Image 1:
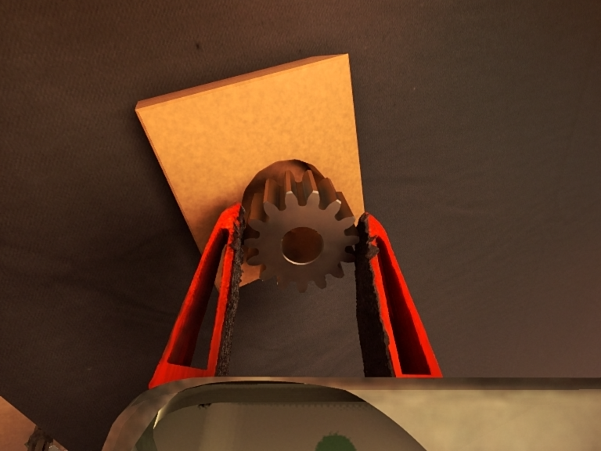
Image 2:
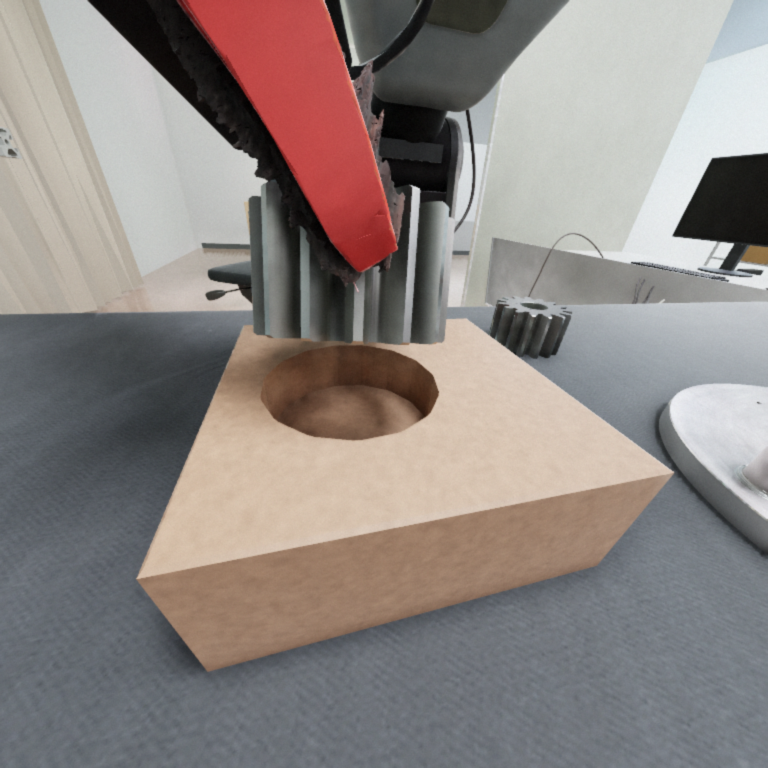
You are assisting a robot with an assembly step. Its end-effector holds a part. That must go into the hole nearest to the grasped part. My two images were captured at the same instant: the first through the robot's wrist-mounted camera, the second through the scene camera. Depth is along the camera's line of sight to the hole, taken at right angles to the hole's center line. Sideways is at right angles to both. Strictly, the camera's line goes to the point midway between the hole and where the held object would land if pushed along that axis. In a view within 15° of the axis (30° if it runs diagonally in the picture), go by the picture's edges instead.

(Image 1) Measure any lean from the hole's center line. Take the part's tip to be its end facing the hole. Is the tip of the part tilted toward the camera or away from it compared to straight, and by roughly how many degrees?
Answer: Away from the camera, 14°

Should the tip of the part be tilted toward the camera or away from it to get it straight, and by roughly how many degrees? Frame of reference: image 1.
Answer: Toward the camera, 14°

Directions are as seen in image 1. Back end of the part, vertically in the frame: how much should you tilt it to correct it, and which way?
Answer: 15°, up

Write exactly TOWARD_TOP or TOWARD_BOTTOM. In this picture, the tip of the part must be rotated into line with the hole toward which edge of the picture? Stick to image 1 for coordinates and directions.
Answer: TOWARD_BOTTOM
